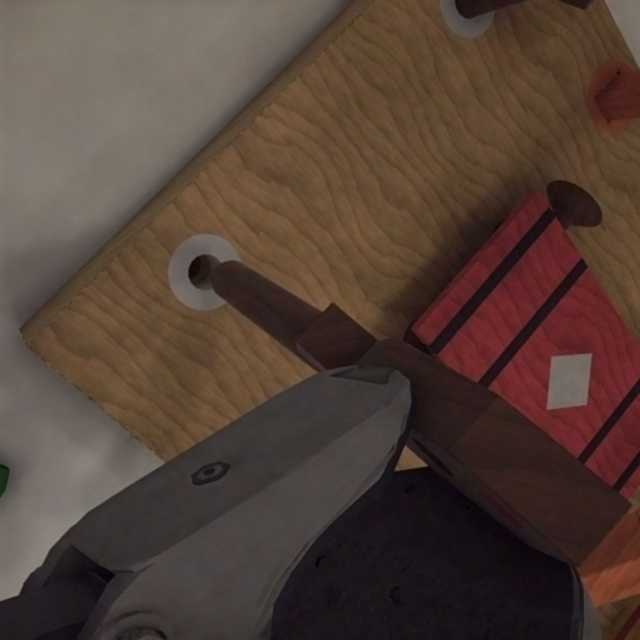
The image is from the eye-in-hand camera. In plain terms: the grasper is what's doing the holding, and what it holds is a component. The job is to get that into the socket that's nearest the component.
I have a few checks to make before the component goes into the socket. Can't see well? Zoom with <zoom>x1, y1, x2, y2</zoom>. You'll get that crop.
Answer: <zoom>140, 210, 280, 350</zoom>
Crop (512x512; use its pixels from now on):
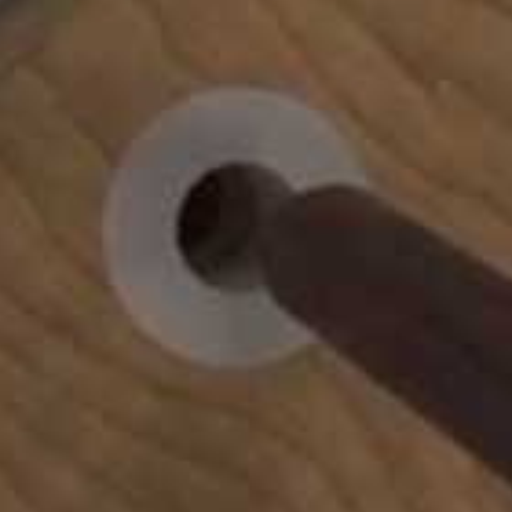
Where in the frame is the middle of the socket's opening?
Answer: [240, 228]
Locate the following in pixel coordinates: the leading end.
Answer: [315, 244]
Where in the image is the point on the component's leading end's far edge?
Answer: [369, 263]
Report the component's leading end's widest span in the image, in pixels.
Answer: 125
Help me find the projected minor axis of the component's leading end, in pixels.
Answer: 116
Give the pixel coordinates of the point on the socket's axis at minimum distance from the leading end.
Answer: [352, 269]
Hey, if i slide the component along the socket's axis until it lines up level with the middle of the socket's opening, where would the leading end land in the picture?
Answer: [206, 206]
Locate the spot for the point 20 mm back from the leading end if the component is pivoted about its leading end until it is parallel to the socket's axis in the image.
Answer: [410, 277]
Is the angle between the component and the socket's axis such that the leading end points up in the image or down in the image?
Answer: Up
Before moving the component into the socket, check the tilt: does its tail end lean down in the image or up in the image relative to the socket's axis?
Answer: Down
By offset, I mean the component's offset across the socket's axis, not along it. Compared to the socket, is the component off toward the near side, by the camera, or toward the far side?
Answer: Toward the near side, 3.5 mm.
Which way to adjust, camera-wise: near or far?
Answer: Far.
